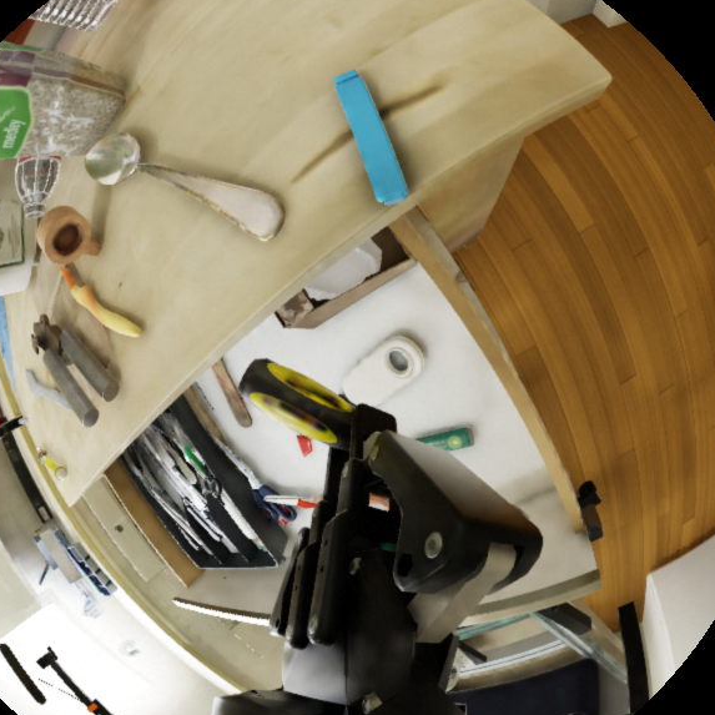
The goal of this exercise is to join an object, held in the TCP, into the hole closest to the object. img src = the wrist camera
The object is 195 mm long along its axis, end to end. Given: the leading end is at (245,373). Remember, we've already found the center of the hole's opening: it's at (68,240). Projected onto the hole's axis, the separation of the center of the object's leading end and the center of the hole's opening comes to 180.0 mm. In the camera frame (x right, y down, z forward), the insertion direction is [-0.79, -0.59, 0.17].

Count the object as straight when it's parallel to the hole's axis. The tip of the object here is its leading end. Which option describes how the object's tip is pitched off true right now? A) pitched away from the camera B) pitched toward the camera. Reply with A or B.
B
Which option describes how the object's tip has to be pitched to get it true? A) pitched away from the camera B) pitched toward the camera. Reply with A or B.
A
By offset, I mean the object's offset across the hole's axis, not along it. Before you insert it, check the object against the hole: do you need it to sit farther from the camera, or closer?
Closer
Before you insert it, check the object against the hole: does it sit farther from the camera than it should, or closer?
Farther
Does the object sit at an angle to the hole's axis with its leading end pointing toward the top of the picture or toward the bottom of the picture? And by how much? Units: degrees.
10° down
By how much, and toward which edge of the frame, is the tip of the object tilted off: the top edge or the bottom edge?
10° toward the bottom edge
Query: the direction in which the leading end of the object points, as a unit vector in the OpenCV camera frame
[-0.88, -0.48, -0.02]
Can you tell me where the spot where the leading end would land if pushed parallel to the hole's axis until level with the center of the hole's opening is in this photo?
(92,237)
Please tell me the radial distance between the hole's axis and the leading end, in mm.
21.7
